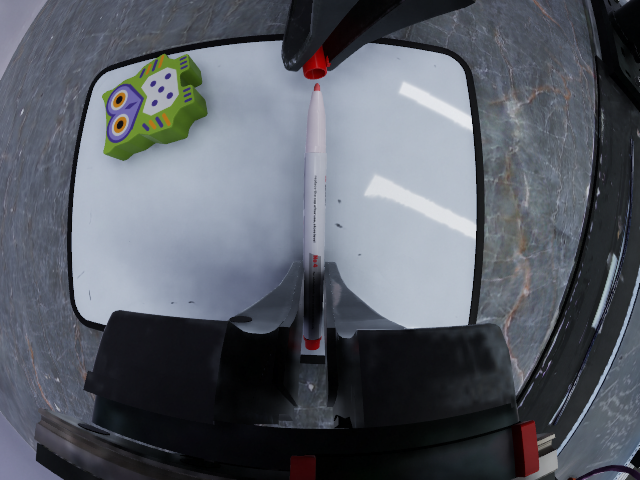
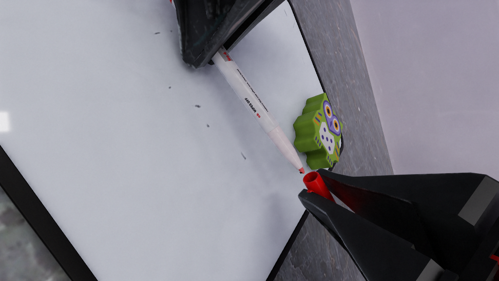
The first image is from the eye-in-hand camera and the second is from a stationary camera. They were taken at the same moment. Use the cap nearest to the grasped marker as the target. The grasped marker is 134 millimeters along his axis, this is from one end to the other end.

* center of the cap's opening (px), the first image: (315,73)
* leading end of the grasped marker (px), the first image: (317,83)
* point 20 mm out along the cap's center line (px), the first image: (322,112)
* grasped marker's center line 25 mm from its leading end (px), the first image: (316,136)
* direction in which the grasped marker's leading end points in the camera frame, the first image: [0.02, -0.97, -0.26]
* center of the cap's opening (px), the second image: (310,177)
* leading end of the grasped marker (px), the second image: (303,173)
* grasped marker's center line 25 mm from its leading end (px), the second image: (279,139)
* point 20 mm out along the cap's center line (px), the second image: (295,151)
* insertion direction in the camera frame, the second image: [0.53, 0.79, 0.32]
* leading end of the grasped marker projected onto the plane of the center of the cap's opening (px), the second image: (306,177)
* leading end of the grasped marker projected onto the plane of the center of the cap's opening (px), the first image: (316,76)
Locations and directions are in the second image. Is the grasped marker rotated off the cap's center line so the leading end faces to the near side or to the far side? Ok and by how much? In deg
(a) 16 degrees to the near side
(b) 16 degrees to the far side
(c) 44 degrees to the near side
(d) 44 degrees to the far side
a
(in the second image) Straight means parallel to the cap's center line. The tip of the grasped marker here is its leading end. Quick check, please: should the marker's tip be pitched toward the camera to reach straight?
No
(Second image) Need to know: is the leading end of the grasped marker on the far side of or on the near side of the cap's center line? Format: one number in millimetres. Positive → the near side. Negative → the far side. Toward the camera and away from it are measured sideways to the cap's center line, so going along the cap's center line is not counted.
-1.4
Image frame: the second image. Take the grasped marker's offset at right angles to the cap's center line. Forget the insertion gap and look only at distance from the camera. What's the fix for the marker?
Move it toward the camera.
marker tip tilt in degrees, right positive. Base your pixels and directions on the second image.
5
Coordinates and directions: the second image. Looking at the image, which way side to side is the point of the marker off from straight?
Right
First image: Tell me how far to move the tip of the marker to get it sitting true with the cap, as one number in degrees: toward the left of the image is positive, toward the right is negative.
11°
